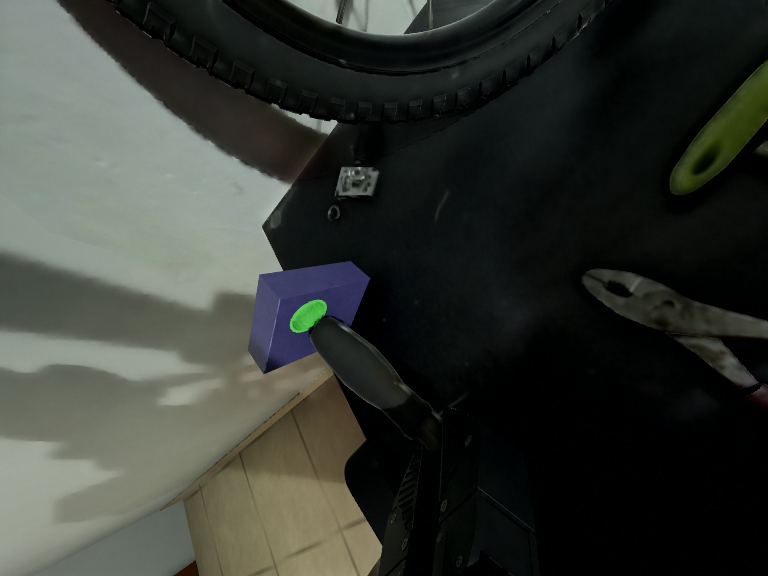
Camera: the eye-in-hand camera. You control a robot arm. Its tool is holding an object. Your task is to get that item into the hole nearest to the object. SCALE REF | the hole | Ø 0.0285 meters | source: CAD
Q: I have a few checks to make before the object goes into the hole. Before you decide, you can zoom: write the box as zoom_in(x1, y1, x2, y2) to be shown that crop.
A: zoom_in(260, 260, 440, 440)
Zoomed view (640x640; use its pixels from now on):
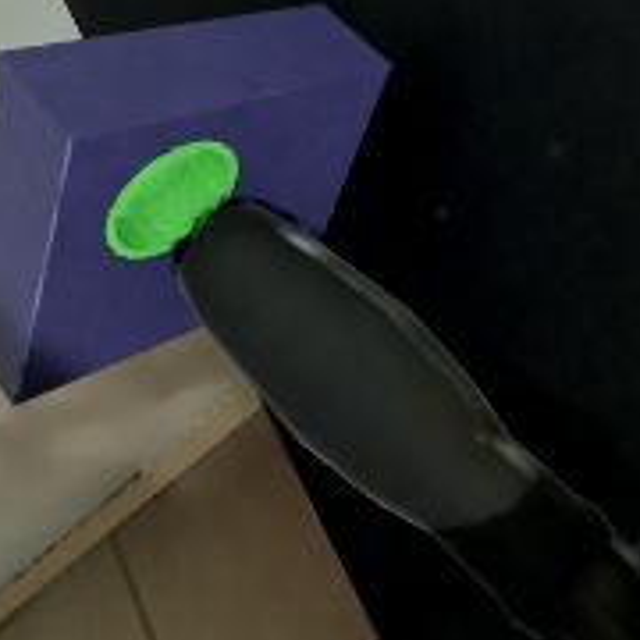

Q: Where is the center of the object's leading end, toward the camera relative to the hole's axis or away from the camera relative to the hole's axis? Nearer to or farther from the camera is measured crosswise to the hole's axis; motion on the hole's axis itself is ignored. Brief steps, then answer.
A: Leading end at x=212, y=236, hole at x=174, y=200
Gap along the axis ≈ 6.9 mm
Pushed straight in, it lands at x=194, y=216
Its miss has a component of 25.1 px away from the camera
Scale that way ≈ 2.42 px/mm
Offset = 25.1 / 2.42 = 10.4 mm
Answer: Away

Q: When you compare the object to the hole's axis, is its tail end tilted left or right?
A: Right

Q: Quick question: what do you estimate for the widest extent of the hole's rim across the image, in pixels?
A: 134

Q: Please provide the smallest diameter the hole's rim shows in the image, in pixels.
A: 72

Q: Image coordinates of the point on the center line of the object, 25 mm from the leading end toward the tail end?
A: x=282, y=307

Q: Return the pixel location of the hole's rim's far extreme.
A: x=197, y=226

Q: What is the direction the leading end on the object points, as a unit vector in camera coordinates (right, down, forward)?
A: [-0.71, -0.55, 0.44]

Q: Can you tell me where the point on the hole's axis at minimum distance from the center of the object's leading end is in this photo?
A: x=192, y=221

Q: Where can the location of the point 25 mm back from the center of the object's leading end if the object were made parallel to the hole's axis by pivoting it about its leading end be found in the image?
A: x=278, y=311
